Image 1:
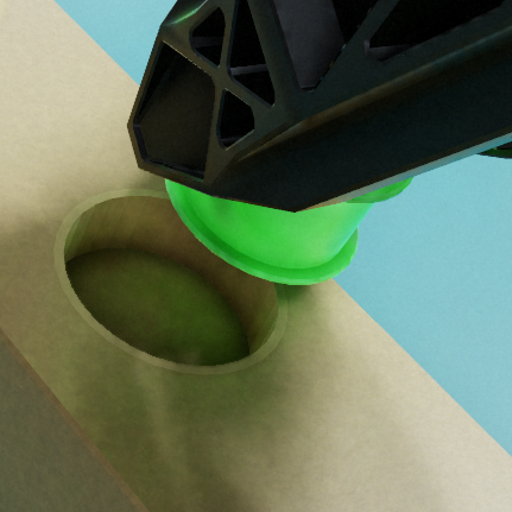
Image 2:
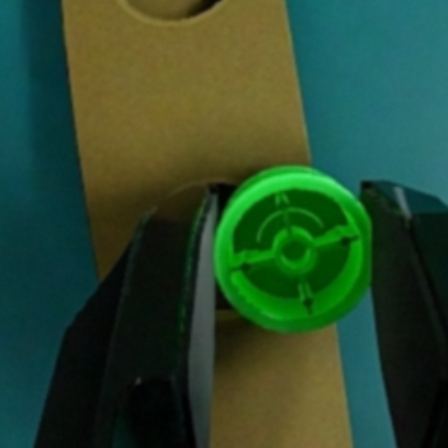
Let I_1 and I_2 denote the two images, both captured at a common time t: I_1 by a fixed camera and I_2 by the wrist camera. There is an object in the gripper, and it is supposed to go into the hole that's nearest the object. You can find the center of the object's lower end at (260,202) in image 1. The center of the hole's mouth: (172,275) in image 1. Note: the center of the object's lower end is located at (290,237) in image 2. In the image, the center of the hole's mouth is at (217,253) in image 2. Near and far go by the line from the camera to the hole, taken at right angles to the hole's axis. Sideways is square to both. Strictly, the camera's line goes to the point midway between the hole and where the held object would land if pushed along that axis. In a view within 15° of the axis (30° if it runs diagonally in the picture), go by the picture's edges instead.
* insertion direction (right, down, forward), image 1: [-0.30, 0.74, 0.60]
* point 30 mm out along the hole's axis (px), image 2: (199,279)
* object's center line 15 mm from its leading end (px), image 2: (295,254)
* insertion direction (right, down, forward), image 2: [0.00, 0.02, 1.00]
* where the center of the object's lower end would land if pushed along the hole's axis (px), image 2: (289,233)
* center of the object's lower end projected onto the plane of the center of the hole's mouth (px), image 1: (244,233)
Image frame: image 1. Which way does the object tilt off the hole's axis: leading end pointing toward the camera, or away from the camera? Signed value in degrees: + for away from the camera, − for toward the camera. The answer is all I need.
2
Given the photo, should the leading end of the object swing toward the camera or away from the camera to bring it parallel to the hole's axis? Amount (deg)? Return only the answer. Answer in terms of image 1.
toward, 2°
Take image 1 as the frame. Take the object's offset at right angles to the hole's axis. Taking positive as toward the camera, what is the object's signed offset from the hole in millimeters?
-13.5 mm
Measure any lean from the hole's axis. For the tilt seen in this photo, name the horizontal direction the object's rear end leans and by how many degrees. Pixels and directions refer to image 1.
Right, 4°
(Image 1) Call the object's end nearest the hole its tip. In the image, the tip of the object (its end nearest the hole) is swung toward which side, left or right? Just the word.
left
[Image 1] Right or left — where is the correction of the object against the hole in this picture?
Left
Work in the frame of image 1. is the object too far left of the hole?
no
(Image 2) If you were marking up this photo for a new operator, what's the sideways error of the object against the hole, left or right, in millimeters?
Right, 14.1 mm
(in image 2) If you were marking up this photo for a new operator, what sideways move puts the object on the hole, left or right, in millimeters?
Left, 14.1 mm
